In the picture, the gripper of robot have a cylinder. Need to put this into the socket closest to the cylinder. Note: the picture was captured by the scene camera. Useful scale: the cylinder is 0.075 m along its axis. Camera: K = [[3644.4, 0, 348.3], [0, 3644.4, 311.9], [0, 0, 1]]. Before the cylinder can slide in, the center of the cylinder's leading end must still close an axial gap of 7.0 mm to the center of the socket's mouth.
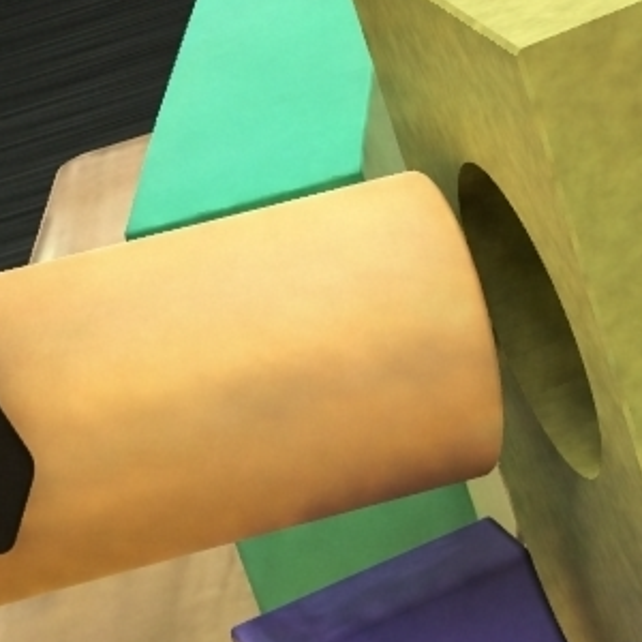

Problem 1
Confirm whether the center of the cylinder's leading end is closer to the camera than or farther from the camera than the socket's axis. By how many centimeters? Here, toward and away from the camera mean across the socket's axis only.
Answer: 1.0 cm farther
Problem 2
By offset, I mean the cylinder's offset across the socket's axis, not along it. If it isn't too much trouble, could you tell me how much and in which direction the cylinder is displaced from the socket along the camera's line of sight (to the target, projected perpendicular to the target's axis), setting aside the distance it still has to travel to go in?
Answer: 10 mm away from the camera
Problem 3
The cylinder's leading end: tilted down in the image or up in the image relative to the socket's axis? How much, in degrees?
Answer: 8° down
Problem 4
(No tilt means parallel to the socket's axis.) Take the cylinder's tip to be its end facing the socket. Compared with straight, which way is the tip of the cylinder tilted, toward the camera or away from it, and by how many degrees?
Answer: Away from the camera, 3°
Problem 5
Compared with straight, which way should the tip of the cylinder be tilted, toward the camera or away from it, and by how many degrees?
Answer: Toward the camera, 3°
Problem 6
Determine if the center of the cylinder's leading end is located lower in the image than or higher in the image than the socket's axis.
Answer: higher
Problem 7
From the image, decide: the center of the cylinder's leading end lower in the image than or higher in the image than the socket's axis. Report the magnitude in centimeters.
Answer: 0.3 cm higher
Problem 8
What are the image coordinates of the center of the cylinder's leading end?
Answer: (453, 322)
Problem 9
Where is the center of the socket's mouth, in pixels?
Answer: (528, 321)
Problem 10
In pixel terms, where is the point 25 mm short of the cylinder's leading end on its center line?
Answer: (267, 367)
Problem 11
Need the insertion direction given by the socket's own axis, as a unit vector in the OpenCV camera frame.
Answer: [0.91, -0.37, 0.17]
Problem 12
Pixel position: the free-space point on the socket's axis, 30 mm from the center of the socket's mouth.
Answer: (310, 410)
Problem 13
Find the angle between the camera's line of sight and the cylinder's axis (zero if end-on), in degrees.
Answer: 76
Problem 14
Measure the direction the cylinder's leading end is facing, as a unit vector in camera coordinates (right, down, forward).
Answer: [0.95, -0.23, 0.22]
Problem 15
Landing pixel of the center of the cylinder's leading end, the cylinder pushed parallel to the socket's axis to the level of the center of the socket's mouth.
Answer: (502, 302)
